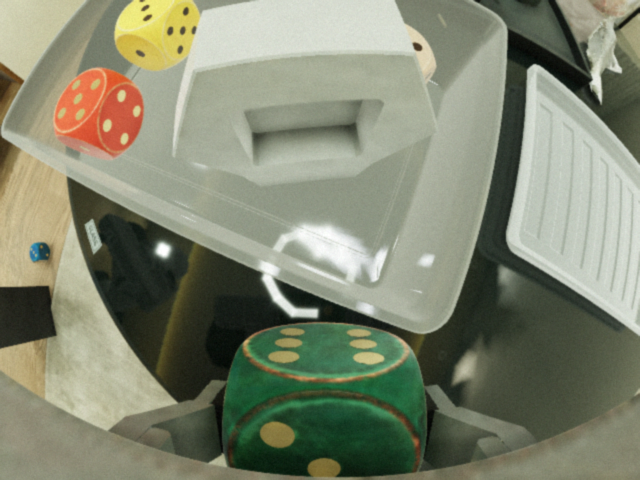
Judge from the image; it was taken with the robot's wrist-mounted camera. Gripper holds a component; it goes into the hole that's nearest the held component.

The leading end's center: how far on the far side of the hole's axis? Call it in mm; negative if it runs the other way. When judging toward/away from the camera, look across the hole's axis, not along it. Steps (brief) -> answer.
Leading end at [325, 343], hole at [307, 137]
Gap along the axis ≈ 73.5 mm
Pushed straight in, it lands at [299, 104]
Its miss has a component of 33.7 px nearer to the camera
Scale that way ≈ 1.31 px/mm
Offset = 33.7 / 1.31 = 25.7 mm
So: -25.7

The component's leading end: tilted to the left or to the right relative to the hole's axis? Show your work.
Leading end at [325, 343]
30 mm back along its center line: [323, 428]
If it were straight, that would be at [336, 431]
The difference has a component of 12.3 px to the left
At about 3.21 px/mm, that's 12.3 / 3.21 = 3.8 mm
Its tail end leans asin(3.8 / 30) = 7° that way, so its leading end points to the right
So: right

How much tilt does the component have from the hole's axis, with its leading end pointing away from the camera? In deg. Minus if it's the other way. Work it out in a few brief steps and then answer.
Leading end at [325, 343]
30 mm back along its center line: [323, 428]
If it were straight, that would be at [336, 431]
The difference has a component of 3.9 px further from the camera
At about 1.6 px/mm, that's 3.9 / 1.6 = 2.4 mm
Its tail end leans asin(2.4 / 30) = 5° that way, so its leading end points nearer to the camera
So: -5

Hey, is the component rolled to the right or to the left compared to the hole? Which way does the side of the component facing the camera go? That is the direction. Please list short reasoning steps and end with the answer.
Across its leading end, its midline runs from [241, 339] to [409, 342]
Matched to the hole, that would run from [240, 340] to [408, 340]
So it's rolled about 3° to the left
So: left

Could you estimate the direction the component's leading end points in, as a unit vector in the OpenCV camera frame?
[0.02, -1.00, 0.01]
